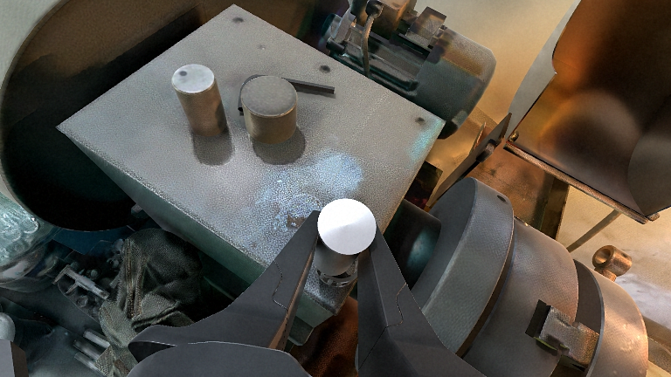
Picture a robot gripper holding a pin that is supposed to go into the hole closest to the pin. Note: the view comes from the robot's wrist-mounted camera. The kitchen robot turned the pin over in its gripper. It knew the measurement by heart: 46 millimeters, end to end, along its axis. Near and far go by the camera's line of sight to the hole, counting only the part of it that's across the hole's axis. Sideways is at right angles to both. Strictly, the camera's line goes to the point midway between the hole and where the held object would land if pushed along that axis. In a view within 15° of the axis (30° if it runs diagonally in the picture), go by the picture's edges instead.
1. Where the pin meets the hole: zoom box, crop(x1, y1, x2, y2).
crop(280, 200, 390, 310)
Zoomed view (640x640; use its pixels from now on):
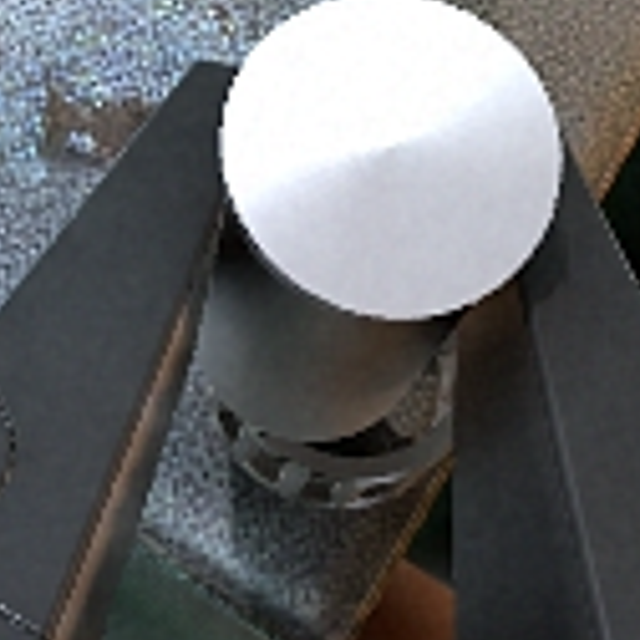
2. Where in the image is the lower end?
[308, 324]
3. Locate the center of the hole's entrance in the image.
[354, 340]
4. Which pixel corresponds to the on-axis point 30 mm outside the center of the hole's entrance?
[417, 239]
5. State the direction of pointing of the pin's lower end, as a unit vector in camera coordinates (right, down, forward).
[-0.12, 0.44, 0.89]
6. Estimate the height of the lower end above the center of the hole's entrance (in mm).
6.4 mm
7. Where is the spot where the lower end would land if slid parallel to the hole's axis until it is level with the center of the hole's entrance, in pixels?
[298, 343]
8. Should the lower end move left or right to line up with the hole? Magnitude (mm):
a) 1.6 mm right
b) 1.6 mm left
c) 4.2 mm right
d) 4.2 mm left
c
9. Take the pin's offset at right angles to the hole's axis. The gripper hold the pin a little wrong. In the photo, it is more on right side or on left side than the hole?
Left side
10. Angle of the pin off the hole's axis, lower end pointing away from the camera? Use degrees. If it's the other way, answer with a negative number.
1
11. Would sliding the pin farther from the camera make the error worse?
No
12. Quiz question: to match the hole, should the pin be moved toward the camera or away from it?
Away from it
